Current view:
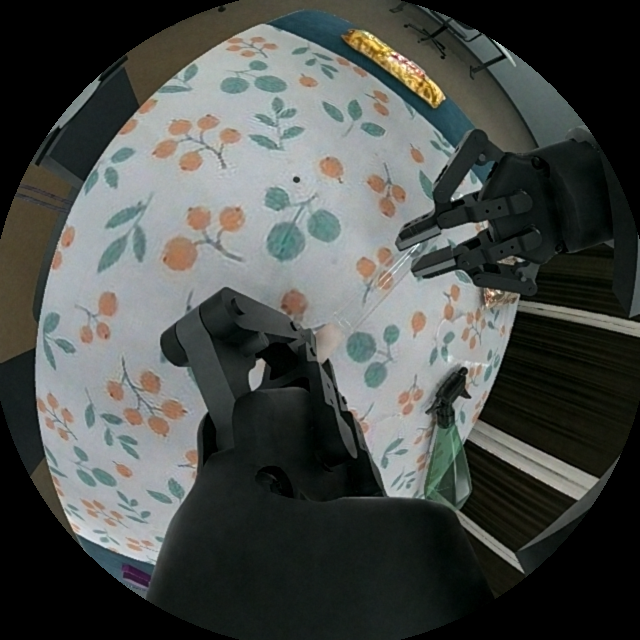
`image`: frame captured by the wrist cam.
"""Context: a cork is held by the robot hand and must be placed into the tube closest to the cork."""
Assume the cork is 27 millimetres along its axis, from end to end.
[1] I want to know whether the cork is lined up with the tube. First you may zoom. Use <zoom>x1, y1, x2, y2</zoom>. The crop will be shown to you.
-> <zoom>300, 280, 400, 380</zoom>
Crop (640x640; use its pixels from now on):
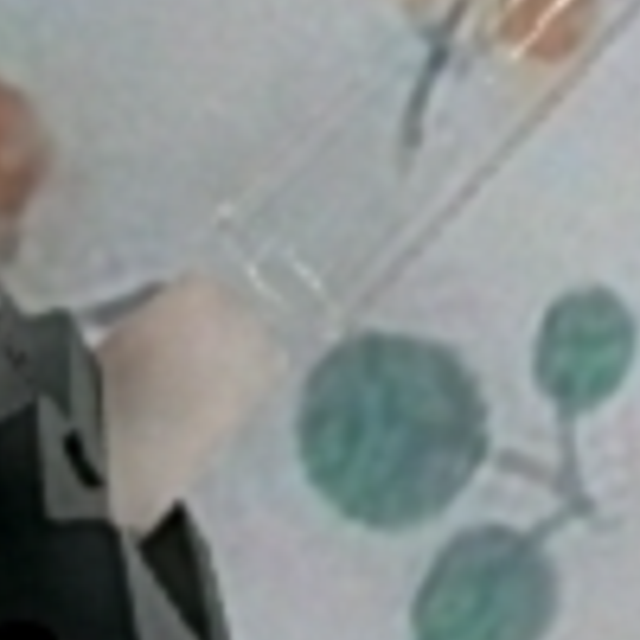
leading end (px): (236, 321)
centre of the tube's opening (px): (275, 278)
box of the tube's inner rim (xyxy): [218, 221, 333, 334]
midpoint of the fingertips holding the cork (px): (52, 492)
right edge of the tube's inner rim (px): (332, 333)
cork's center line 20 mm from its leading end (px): (109, 445)
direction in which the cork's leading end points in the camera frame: [0.70, -0.66, 0.28]
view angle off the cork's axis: 72°

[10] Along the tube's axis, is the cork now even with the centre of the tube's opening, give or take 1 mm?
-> no
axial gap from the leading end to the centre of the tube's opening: 5.8 mm
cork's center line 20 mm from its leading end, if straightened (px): (109, 450)
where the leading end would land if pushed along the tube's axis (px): (272, 284)
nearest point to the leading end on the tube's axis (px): (239, 315)

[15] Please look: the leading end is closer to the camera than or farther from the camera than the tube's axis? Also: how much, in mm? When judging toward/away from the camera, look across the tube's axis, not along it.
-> Unclear from this view: probably between 3.0 mm closer and 11.0 mm farther. A closer look or another angle would help.
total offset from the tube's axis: 3.2 mm
